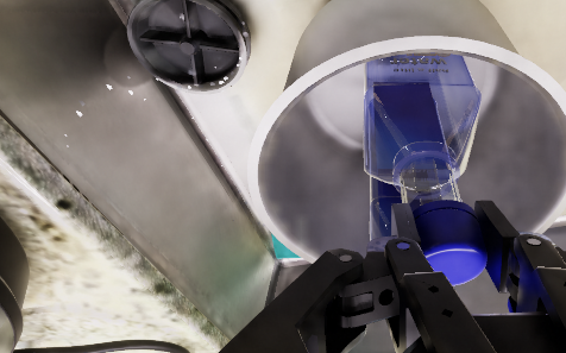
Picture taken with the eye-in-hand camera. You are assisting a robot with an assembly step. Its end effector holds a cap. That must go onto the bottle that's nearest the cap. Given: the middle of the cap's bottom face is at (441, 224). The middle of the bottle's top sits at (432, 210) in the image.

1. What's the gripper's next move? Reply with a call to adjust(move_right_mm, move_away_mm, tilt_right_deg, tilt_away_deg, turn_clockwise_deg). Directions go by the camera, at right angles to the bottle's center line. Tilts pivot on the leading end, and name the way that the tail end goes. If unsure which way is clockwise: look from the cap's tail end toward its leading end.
adjust(-2.7, -6.3, 0, -1, 0)

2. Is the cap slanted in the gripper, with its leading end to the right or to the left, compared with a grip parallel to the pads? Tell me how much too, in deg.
0°
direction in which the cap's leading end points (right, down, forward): [-0.04, -0.67, 0.74]
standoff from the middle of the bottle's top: 0.35 cm
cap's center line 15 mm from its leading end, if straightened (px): (446, 252)
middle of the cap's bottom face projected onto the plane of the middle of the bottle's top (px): (439, 218)
